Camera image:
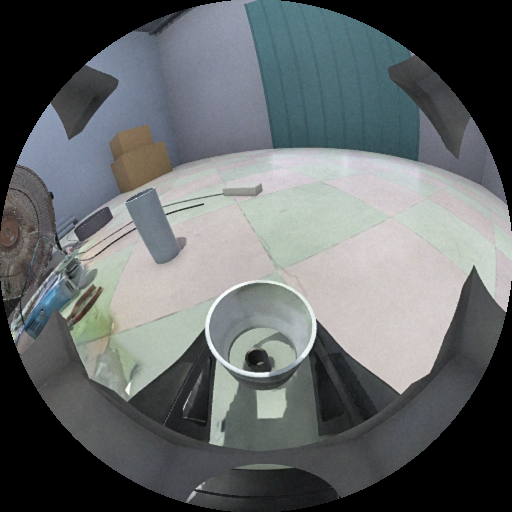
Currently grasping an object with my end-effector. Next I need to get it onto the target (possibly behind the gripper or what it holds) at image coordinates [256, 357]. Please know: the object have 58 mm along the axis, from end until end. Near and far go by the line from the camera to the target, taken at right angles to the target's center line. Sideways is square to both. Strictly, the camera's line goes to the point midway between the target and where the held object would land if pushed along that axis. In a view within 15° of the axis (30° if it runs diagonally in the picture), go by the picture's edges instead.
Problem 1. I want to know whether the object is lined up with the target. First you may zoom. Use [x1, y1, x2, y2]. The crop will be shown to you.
[200, 290, 310, 400]
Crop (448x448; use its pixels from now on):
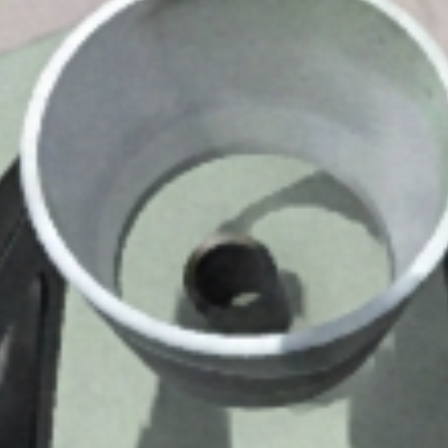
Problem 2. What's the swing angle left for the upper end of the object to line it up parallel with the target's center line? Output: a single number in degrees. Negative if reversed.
5
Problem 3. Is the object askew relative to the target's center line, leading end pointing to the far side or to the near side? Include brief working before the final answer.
Leading end at [254, 270]
50 mm back along its center line: [247, 158]
If it were straight, that would be at [205, 148]
The difference has a component of 24.7 px to the near side
At about 6.72 px/mm, that's 24.7 / 6.72 = 3.7 mm
Its upper end leans asin(3.7 / 50) = 4° that way, so its leading end points to the far side
Final answer: Far side
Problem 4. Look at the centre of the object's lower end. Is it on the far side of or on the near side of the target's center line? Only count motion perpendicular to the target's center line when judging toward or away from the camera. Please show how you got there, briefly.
Leading end at [254, 270], target at [229, 274]
Gap along the axis ≈ 3.3 mm
Pushed straight on, it lands at [256, 276]
Its miss has a component of 12.2 px to the near side
Scale that way ≈ 4.76 px/mm
Offset = 12.2 / 4.76 = 2.6 mm
Final answer: Near side
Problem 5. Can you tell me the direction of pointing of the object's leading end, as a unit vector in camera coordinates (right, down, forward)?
[0.05, 0.76, 0.65]
